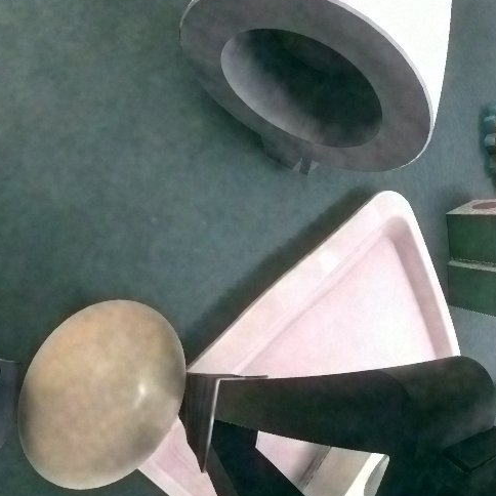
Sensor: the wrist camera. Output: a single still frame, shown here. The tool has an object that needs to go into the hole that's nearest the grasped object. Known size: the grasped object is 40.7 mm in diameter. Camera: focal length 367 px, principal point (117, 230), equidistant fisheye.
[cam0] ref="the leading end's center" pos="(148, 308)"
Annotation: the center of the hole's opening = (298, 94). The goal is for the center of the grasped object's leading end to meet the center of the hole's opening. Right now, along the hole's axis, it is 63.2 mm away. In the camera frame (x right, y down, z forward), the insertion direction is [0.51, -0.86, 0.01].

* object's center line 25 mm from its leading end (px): (105, 388)
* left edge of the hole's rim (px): (221, 55)
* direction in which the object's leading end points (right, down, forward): [0.43, -0.90, -0.12]
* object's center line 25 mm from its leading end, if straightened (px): (96, 390)
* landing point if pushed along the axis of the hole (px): (266, 97)
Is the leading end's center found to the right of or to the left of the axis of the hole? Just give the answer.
left
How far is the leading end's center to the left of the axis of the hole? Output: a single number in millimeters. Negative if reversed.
7
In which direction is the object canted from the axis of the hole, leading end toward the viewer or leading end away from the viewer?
toward
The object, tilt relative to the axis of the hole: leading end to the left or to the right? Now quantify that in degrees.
3.5° left
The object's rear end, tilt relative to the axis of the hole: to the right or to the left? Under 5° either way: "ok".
ok
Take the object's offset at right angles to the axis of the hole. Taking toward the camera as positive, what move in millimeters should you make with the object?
9 mm
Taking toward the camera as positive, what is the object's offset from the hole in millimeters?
-9 mm
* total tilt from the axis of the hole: 9.3°
